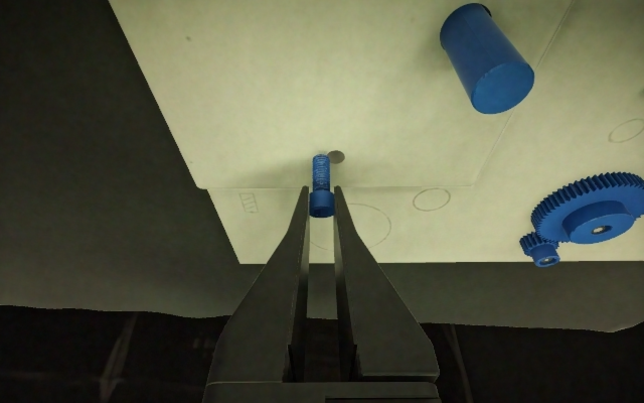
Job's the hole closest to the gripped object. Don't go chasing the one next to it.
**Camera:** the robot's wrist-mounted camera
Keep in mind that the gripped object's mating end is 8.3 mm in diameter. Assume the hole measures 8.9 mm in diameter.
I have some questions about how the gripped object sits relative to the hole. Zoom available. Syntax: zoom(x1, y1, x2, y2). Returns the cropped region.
zoom(260, 120, 370, 230)
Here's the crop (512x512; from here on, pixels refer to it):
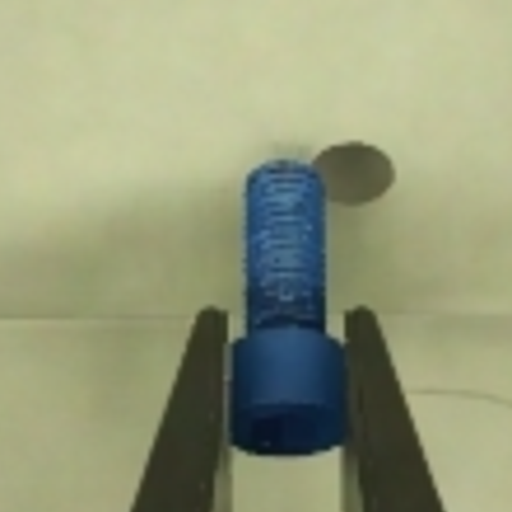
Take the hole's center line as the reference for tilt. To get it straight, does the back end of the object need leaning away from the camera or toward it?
Toward the camera
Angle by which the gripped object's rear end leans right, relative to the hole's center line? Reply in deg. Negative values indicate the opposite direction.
0.4
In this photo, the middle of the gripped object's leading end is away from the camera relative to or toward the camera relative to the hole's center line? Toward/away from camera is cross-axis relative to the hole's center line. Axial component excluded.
toward
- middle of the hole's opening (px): [351, 175]
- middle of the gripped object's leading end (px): [284, 183]
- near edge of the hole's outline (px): [351, 143]
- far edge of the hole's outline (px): [351, 206]
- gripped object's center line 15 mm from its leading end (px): [286, 308]
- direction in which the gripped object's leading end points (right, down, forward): [-0.02, -0.89, 0.46]
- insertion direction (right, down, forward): [0.00, -0.78, 0.63]
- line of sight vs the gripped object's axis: 55.1 degrees
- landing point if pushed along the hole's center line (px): [284, 168]
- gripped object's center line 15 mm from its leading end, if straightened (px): [284, 290]
